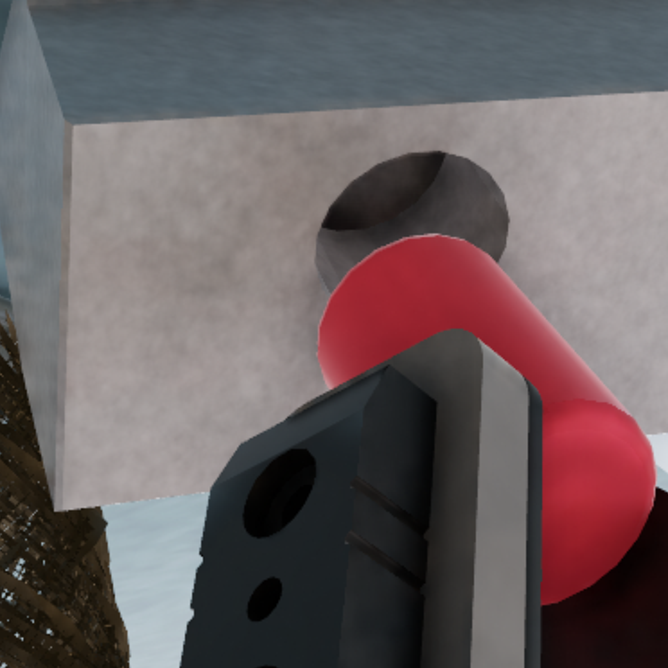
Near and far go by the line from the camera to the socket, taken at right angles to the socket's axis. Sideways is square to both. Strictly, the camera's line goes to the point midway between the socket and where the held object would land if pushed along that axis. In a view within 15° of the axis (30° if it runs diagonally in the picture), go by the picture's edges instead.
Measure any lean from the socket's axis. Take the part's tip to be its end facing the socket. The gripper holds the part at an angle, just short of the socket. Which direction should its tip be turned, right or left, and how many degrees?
Right, 5.2 degrees
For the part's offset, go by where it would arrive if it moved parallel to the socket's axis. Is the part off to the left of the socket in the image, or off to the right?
It's off to the left.
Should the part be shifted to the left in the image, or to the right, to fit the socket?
It should be shifted to the right.
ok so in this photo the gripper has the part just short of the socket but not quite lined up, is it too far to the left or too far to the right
too far to the left
